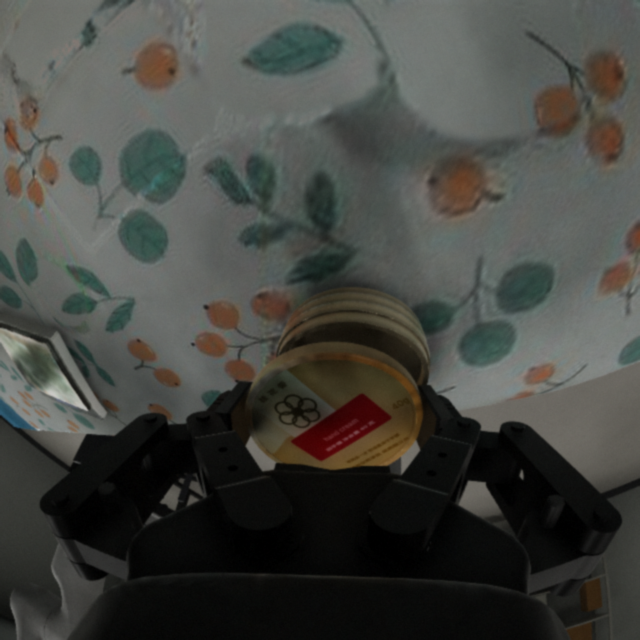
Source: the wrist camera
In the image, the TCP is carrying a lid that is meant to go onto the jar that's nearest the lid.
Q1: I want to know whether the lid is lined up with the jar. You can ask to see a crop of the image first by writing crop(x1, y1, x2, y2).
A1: crop(140, 210, 440, 510)
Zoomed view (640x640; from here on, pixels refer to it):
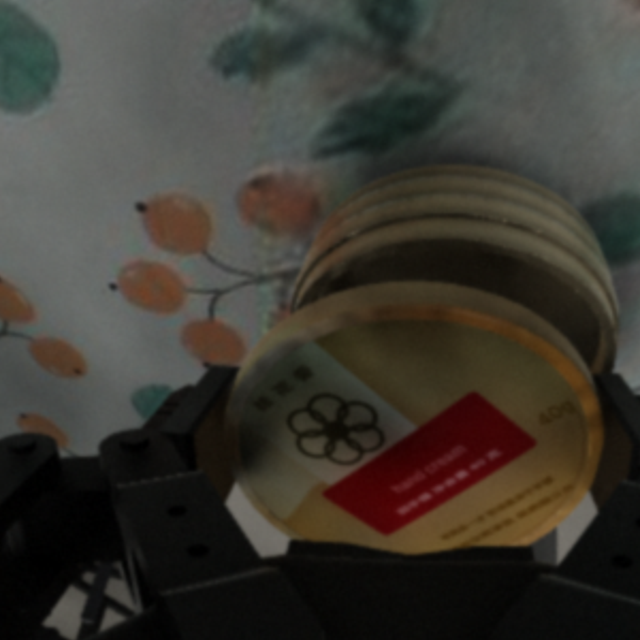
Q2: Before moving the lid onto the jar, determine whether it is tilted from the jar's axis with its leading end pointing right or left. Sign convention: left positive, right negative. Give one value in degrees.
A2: 4
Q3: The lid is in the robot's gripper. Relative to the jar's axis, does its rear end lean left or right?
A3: Right
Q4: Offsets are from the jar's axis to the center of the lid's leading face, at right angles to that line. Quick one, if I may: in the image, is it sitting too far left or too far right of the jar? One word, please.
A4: left
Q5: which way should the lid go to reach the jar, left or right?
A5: right
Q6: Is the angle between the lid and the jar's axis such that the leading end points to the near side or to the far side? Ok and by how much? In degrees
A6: Far side, 14°
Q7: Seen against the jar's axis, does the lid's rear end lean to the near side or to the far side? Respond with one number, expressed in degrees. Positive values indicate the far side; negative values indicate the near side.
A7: -14
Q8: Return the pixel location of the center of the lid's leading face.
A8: (414, 438)
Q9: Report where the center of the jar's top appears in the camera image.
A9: (451, 362)
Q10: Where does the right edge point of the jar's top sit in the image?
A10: (613, 373)
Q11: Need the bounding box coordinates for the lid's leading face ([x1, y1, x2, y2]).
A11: [230, 279, 597, 549]
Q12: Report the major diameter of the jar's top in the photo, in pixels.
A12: 327 px
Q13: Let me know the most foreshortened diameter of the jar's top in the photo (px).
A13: 210 px
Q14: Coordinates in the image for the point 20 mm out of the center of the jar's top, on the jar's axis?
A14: (445, 440)
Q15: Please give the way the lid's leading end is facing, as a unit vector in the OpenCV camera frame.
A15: [0.05, -0.46, 0.89]
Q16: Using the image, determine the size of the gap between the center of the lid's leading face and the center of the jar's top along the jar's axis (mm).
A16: 19.8 mm
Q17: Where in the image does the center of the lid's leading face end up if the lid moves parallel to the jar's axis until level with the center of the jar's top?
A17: (422, 362)
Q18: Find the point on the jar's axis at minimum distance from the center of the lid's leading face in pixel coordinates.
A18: (445, 439)
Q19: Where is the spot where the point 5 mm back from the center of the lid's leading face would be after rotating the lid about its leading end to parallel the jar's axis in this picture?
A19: (411, 459)
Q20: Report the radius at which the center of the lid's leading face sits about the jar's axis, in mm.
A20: 6.4 mm
